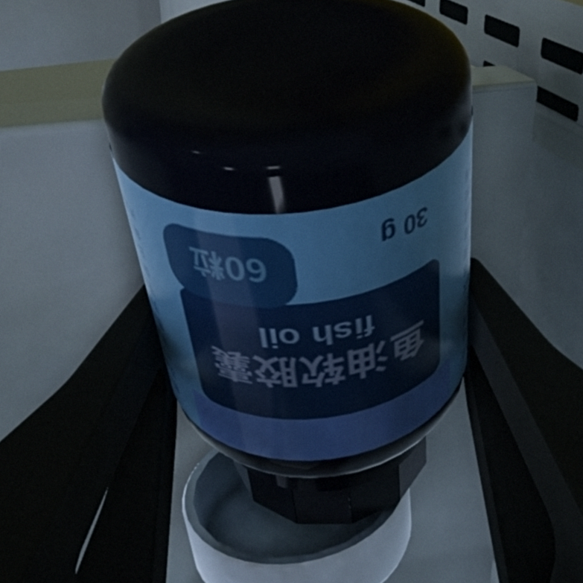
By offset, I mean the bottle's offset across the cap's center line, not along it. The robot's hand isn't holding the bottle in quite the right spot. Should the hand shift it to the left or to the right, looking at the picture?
It should shift it to the left.
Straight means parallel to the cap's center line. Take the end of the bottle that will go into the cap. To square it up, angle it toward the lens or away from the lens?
Toward the lens
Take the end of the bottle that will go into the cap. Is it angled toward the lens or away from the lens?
Away from the lens
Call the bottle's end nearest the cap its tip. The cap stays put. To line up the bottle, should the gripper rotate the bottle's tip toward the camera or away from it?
Rotate the tip 11° toward the camera.
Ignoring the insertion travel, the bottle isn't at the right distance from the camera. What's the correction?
Bring it closer to the camera.
